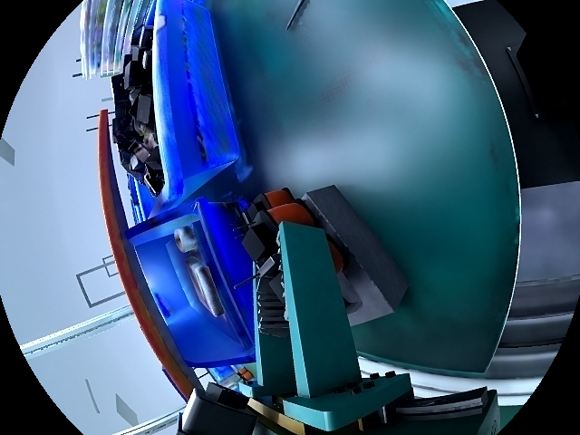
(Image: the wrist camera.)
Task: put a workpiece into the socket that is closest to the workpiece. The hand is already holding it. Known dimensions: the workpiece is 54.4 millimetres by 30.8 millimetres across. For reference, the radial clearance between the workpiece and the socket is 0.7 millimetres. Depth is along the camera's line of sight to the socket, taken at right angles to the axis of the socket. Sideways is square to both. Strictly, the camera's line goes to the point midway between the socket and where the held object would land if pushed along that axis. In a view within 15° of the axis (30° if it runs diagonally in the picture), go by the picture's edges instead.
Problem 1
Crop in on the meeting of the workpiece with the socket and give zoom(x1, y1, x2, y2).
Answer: zoom(190, 90, 460, 360)
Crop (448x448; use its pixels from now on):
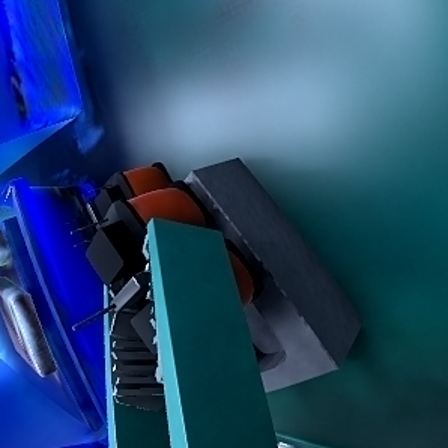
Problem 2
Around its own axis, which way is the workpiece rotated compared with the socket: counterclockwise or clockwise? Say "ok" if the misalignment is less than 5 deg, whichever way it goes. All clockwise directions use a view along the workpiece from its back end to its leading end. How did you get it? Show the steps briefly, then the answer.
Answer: Across its leading end, its midline runs from (162, 198) to (244, 305)
Matched to the socket, that would run from (162, 197) to (243, 306)
So it's rolled about 0°
=> ok
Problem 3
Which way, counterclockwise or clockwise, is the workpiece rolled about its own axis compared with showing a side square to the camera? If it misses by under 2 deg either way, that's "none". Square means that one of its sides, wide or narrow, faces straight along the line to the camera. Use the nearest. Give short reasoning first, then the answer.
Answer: Across its leading end, its midline runs from (162, 198) to (244, 305)
Square to the camera, that would run from (167, 192) to (236, 309)
So it's rolled about 9° counterclockwise
=> Counterclockwise
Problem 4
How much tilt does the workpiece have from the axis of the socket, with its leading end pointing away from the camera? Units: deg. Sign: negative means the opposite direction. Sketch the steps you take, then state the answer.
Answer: Leading end at (202, 250)
50 mm back along its center line: (96, 310)
If it were straight, that would be at (95, 308)
The difference has a component of 0.1 px closer to the camera
At about 1.45 px/mm, that's 0.1 / 1.45 = 0.1 mm
Its back end leans asin(0.1 / 50) = 0° that way
=> 0
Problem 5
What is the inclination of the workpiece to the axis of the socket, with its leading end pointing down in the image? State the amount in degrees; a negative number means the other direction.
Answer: -1
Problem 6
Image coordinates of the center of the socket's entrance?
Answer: (229, 319)
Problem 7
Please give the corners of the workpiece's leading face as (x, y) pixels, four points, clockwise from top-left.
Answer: (179, 174), (269, 289), (222, 319), (147, 218)
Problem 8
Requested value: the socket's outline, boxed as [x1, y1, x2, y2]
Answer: [179, 255, 285, 374]
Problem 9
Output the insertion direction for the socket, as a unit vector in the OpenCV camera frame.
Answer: [0.69, -0.27, 0.67]
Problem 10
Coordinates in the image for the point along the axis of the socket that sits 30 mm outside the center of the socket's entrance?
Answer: (181, 358)
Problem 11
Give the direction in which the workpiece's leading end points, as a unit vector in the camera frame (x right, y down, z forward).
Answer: [0.69, -0.28, 0.67]
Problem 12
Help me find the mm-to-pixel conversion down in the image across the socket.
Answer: 2.3
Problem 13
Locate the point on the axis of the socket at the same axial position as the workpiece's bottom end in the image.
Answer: (222, 325)
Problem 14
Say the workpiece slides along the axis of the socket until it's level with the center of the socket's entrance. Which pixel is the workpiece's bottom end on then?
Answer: (210, 246)
